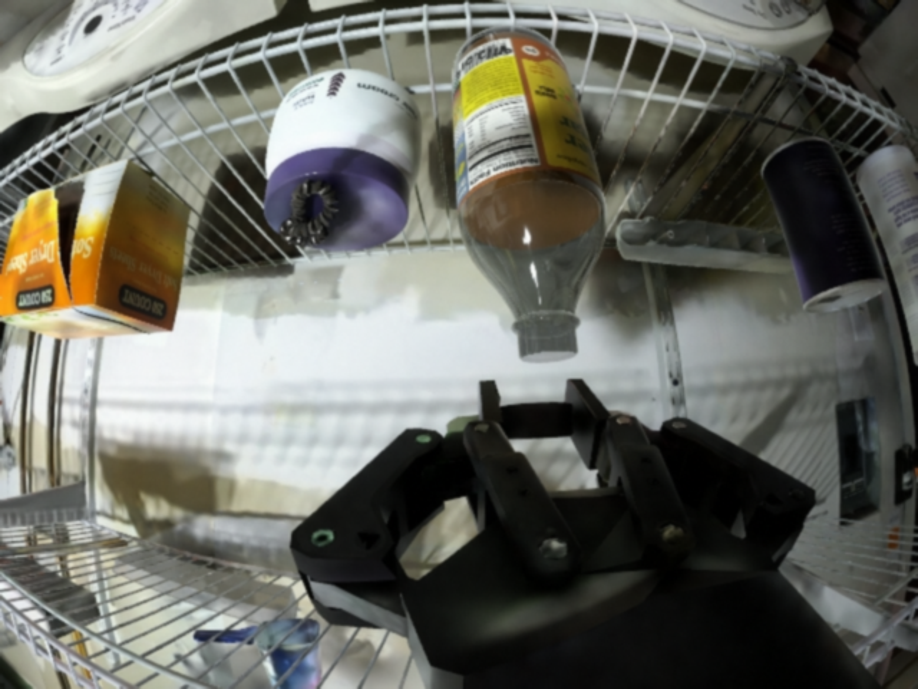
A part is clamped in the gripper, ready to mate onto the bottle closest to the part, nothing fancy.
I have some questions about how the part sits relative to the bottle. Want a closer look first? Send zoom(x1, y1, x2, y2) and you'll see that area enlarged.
zoom(460, 300, 610, 450)
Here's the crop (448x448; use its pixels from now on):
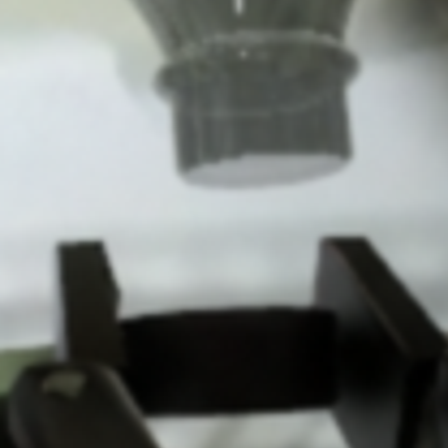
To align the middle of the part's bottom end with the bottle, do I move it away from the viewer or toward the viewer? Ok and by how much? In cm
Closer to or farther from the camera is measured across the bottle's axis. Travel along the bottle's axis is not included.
Unclear from this view: probably between 0.00 cm and 1.20 cm away. A closer look or another angle would help.
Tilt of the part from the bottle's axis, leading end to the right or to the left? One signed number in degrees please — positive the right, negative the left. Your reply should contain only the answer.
1
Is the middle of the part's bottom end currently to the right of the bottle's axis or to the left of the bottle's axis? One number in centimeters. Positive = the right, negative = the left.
-0.66
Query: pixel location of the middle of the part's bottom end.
x=224, y=319
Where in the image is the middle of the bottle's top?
x=264, y=173
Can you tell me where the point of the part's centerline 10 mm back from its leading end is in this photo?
x=227, y=394
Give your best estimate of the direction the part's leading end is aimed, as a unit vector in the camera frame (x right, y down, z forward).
[-0.01, -0.97, 0.25]
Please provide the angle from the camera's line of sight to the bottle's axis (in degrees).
78
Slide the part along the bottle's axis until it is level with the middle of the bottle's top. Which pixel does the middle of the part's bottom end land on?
x=216, y=174
